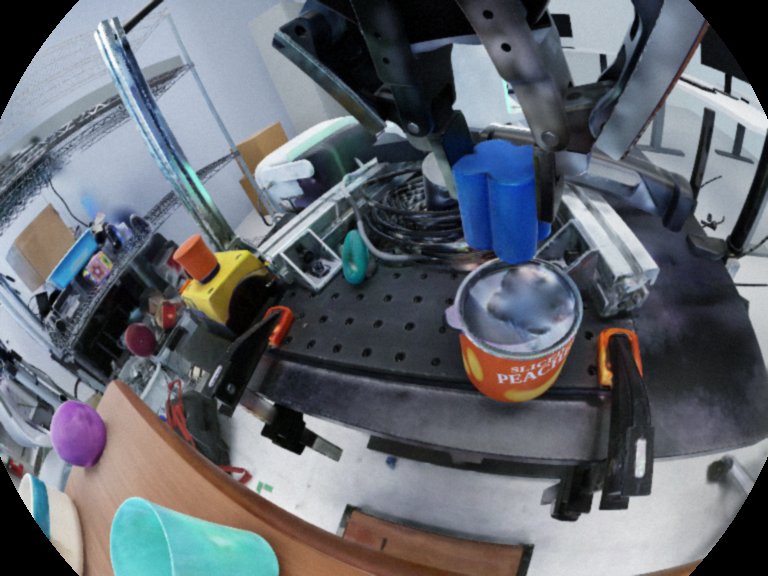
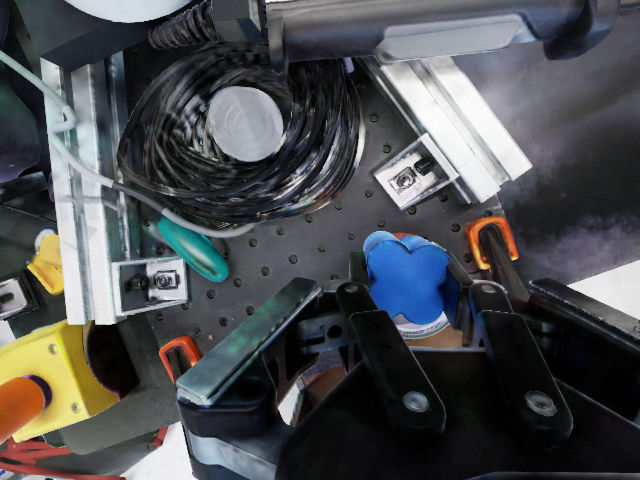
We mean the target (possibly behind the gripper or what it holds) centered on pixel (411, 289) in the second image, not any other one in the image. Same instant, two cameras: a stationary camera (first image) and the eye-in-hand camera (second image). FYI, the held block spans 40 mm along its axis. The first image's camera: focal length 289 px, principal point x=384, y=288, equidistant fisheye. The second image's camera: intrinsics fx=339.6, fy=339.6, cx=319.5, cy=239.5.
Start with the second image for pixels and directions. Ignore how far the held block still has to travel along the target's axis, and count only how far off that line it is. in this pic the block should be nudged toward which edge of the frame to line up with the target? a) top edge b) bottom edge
b
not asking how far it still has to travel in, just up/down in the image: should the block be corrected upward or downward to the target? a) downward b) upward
a
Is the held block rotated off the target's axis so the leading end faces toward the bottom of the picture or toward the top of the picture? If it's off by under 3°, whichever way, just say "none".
none
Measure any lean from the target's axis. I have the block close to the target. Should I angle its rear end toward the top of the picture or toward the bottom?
Top
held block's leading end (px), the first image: x=508, y=232
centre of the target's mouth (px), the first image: x=519, y=300
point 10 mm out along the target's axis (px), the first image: x=520, y=286
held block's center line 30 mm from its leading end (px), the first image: x=505, y=178
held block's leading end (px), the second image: x=393, y=265
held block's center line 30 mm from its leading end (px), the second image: x=402, y=278
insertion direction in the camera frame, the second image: [0.08, -0.10, 0.99]
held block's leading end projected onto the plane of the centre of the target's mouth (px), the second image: x=389, y=259
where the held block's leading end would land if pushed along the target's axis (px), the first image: x=508, y=266
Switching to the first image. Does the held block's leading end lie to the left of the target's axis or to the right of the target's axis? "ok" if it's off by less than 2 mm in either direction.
left
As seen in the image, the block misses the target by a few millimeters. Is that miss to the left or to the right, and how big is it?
To the left, 6.6 mm
